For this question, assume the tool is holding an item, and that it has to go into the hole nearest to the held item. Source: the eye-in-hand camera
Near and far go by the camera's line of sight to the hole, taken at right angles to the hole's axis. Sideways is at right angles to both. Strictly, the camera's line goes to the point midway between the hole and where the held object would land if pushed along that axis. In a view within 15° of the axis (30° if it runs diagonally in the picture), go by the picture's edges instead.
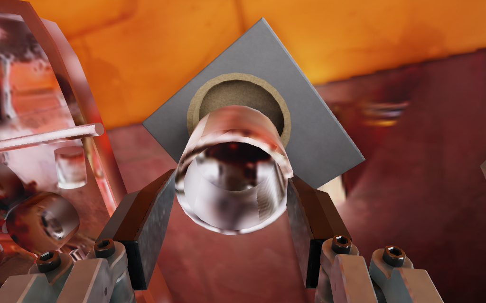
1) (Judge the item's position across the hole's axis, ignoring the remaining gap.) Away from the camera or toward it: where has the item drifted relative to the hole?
Away from it
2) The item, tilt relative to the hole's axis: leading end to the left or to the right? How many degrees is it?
8° left
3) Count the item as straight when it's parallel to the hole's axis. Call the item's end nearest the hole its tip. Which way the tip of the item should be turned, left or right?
It should be turned to the right.
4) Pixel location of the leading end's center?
(235, 149)
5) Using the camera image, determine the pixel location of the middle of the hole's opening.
(237, 126)
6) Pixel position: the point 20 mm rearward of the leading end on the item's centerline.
(235, 164)
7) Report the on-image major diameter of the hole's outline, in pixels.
93
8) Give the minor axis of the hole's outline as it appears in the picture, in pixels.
87
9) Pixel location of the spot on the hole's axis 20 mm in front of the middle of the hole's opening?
(232, 137)
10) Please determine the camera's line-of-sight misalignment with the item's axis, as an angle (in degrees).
22
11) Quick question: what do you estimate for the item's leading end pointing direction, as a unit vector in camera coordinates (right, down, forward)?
[-0.02, -0.38, 0.93]
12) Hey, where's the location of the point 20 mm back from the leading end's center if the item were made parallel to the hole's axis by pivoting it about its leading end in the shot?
(229, 163)
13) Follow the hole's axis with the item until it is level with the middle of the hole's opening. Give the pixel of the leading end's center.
(237, 145)
